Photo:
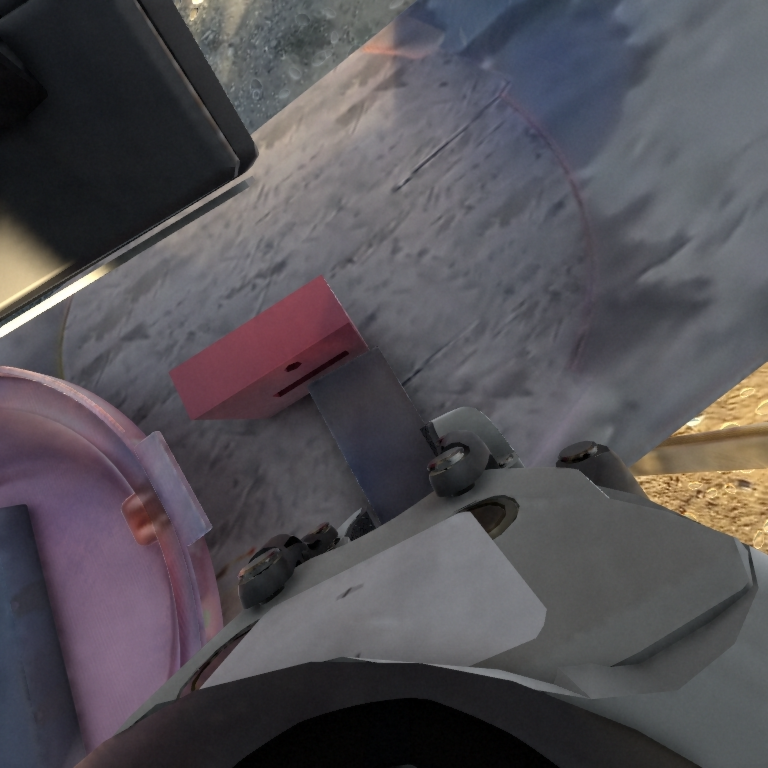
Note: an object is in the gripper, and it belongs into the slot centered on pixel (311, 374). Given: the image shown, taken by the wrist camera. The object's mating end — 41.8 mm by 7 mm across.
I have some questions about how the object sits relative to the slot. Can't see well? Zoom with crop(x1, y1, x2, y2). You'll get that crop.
crop(200, 250, 480, 530)
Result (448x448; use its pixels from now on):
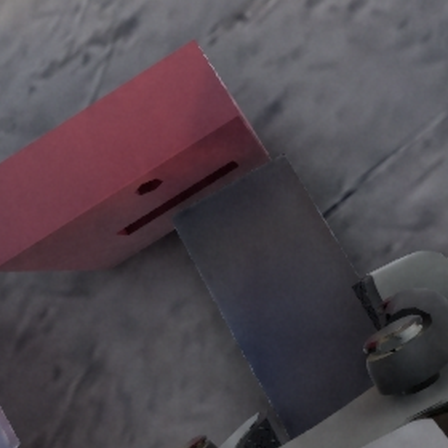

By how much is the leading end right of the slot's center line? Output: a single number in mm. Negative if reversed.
16

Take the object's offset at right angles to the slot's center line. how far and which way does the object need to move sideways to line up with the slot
16 mm left

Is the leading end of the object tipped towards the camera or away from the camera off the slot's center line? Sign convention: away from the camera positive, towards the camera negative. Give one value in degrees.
-1

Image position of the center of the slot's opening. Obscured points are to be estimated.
[178, 199]

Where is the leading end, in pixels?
[227, 184]

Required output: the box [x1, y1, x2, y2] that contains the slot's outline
[114, 159, 239, 236]

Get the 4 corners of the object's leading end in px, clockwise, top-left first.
[168, 215], [282, 149], [284, 155], [175, 218]

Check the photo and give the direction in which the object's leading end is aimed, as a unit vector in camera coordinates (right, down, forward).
[-0.50, -0.85, 0.14]

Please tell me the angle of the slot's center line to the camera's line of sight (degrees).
72 degrees

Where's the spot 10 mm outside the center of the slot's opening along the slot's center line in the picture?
[194, 226]

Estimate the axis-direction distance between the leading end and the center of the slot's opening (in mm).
3 mm

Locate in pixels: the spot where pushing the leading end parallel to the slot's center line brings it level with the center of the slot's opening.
[222, 176]

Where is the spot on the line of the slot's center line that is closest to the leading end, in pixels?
[183, 207]
